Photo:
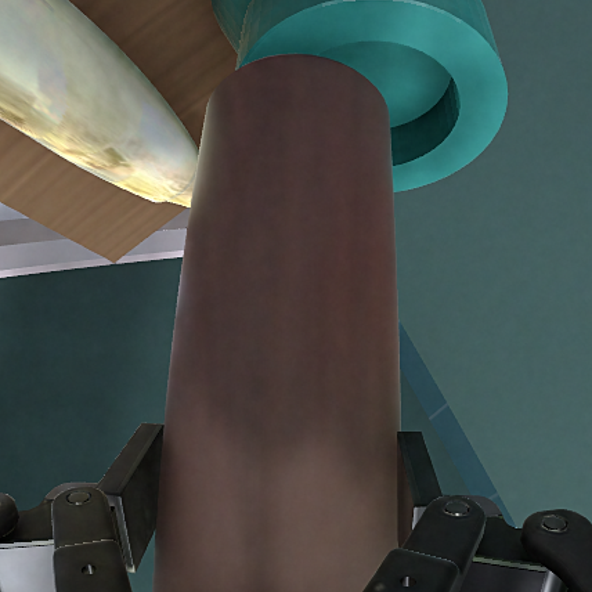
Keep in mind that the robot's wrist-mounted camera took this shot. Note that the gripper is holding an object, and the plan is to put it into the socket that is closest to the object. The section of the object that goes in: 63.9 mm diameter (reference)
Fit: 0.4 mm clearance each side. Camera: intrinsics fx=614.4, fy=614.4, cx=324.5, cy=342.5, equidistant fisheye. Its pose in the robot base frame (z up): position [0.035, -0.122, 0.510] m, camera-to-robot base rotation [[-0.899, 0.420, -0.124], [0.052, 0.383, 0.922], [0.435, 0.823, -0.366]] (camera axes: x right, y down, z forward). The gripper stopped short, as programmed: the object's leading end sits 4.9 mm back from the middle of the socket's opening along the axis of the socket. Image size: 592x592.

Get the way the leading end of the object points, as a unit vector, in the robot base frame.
[-0.45, -0.02, -0.89]
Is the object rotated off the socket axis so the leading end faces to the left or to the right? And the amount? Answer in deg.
1.1 degrees right
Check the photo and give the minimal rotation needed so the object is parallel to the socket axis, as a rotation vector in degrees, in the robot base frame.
[3, -1, -1]
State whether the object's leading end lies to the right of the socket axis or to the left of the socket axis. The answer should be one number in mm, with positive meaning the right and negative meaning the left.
-26
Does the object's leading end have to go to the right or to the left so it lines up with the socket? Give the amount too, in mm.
26 mm right
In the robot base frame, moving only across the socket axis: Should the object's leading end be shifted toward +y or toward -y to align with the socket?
+y
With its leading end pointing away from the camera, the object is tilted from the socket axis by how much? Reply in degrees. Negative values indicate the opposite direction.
-3.3
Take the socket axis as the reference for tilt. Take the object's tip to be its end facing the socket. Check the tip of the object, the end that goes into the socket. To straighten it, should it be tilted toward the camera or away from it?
Away from it
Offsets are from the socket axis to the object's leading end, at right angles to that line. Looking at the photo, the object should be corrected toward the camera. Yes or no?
No
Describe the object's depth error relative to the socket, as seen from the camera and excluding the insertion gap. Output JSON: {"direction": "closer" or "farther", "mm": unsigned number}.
{"direction": "closer", "mm": 3}
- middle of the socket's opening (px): (370, 111)
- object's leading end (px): (297, 116)
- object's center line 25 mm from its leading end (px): (294, 171)
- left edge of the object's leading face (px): (211, 118)
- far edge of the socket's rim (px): (367, 168)
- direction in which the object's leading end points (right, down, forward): [0.02, -0.93, 0.36]
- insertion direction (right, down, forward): [0.00, -0.91, 0.42]
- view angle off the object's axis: 47.6 degrees
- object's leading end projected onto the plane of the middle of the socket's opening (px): (298, 106)
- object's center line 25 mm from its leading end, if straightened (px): (295, 168)
